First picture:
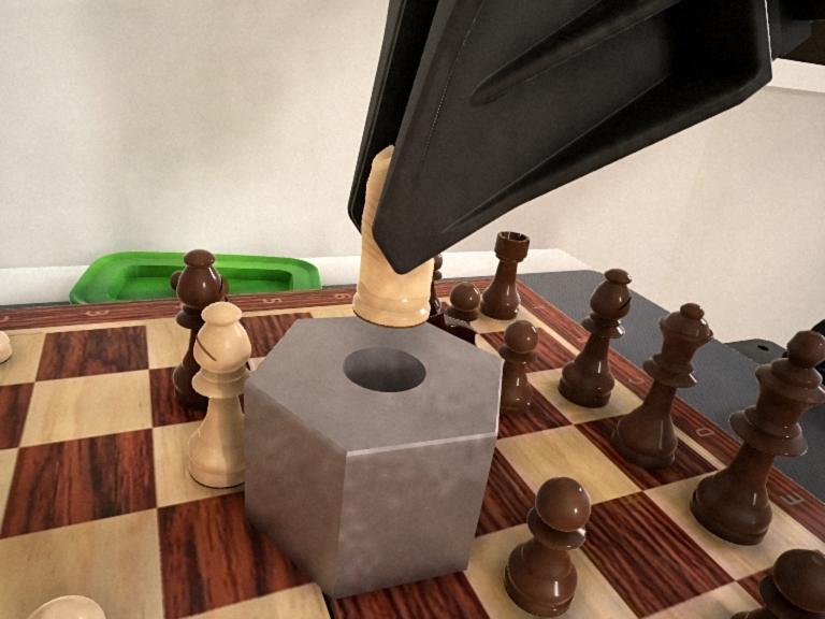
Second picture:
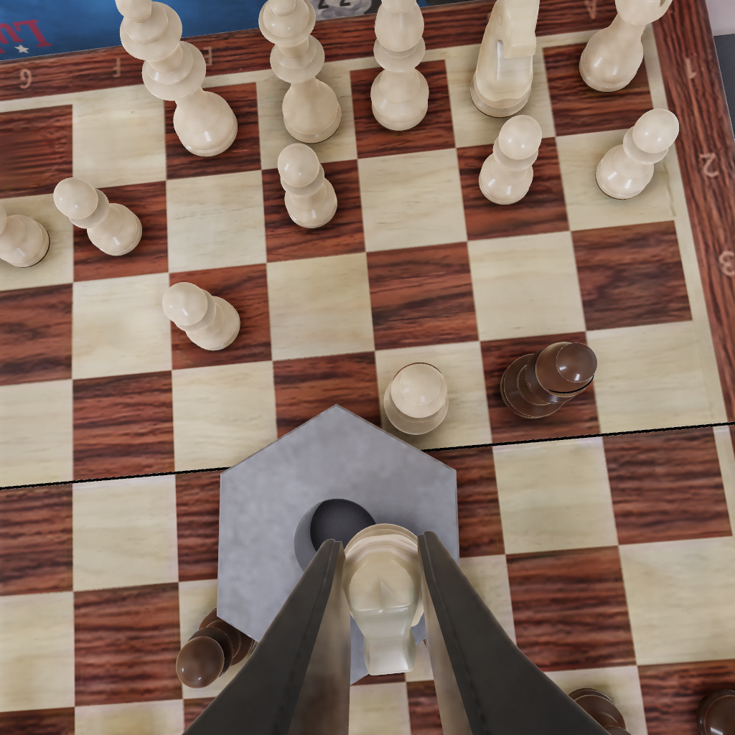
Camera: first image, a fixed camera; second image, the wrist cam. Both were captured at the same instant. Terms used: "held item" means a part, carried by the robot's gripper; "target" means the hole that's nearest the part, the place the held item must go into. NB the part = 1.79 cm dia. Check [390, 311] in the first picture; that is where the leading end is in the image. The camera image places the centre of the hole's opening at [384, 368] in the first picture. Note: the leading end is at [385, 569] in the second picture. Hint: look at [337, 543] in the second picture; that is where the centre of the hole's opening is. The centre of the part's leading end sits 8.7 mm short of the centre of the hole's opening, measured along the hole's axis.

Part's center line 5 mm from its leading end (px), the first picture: [393, 291]
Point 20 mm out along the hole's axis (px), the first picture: [394, 285]
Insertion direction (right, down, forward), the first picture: [-0.12, 0.89, 0.43]
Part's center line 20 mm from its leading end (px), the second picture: [385, 596]
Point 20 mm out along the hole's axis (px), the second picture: [324, 559]
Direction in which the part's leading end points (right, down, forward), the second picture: [0.03, 0.14, 0.99]
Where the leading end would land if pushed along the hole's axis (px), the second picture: [386, 561]
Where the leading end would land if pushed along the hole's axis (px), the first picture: [387, 343]
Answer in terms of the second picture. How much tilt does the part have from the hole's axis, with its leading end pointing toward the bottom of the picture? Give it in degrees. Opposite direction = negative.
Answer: -1
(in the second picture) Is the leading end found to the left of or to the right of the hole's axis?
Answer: Right
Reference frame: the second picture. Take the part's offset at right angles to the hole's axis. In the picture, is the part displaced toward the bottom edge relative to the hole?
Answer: Yes
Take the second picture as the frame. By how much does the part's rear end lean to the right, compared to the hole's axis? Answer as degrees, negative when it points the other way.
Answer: +1
